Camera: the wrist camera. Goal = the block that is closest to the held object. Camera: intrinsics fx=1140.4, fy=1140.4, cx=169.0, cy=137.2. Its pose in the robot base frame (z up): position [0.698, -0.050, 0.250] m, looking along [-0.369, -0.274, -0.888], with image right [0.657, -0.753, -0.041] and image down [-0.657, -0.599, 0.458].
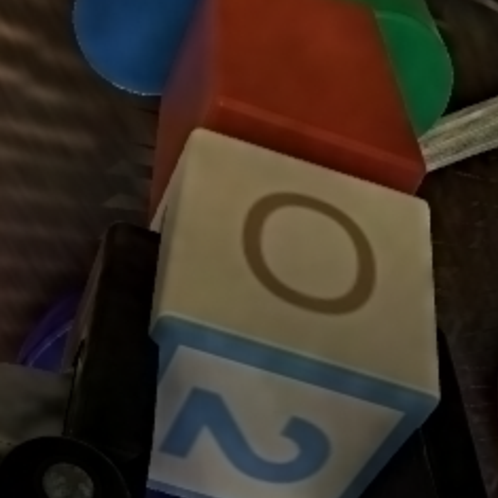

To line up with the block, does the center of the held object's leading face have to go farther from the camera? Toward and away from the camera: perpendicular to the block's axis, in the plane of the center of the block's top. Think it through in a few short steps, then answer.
Leading end at [270, 240], block at [281, 226]
Gap along the axis ≈ 4.8 mm
Pushed straight on, it lands at [268, 221]
Its miss has a component of 5.9 px closer to the camera
Scale that way ≈ 6.45 px/mm
Offset = 5.9 / 6.45 = 0.9 mm
Answer: yes

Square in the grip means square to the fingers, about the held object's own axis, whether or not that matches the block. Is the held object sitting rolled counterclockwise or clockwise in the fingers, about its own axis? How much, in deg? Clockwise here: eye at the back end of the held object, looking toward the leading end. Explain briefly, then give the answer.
Across its leading end, its midline runs from [157, 205] to [380, 275]
Square in the fingers, that would run from [158, 202] to [379, 277]
So it's rolled about 2° counterclockwise
Answer: 2° counterclockwise

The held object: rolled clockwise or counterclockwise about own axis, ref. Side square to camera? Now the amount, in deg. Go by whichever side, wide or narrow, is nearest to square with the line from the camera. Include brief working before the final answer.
Across its leading end, its midline runs from [157, 205] to [380, 275]
Square to the camera, that would run from [152, 229] to [390, 252]
So it's rolled about 17° clockwise
Answer: 17° clockwise

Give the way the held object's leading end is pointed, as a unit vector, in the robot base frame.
[0.23, 0.08, -0.97]

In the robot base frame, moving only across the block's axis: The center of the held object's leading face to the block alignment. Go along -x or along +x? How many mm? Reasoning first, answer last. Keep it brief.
Move right ≈ 1.5 mm, along [0.74, -0.68, 0.00]
Move farther from the camera ≈ 0.9 mm, along [-0.68, -0.74, 0.00]
x: 1.5 × 0.74 + 0.9 × -0.68 = 0.5 mm
Answer: 0.5 mm +x

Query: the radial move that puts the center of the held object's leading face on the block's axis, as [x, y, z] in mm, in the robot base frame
[0.5, -1.7, 0.0]

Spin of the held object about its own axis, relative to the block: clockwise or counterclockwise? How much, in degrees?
1° counterclockwise

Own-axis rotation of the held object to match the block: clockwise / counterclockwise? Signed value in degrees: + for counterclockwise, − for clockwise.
-1

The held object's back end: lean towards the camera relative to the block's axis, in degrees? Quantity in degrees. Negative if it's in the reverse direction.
-13

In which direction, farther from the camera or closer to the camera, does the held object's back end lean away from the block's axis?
farther

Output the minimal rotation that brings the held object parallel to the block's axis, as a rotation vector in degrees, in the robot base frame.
[-5, 14, 0]

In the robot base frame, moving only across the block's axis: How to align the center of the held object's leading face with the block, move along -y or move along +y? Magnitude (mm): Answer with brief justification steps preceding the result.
Move right ≈ 1.5 mm, along [0.74, -0.68, 0.00]
Move farther from the camera ≈ 0.9 mm, along [-0.68, -0.74, 0.00]
y: 1.5 × -0.68 + 0.9 × -0.74 = -1.7 mm
Answer: 1.7 mm -y

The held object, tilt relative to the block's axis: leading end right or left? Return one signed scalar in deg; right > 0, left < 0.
7

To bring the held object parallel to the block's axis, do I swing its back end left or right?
right

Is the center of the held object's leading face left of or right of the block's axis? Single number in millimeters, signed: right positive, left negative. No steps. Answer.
-1.5

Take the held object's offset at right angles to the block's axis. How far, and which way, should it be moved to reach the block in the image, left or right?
1.5 mm right

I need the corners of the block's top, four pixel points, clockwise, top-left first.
[215, 95], [432, 168], [339, 343], [139, 279]

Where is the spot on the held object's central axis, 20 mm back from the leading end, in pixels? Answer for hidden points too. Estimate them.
[259, 364]

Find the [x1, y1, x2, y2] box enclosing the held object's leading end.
[125, 120, 432, 343]

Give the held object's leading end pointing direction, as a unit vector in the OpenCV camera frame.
[0.13, -0.65, 0.75]
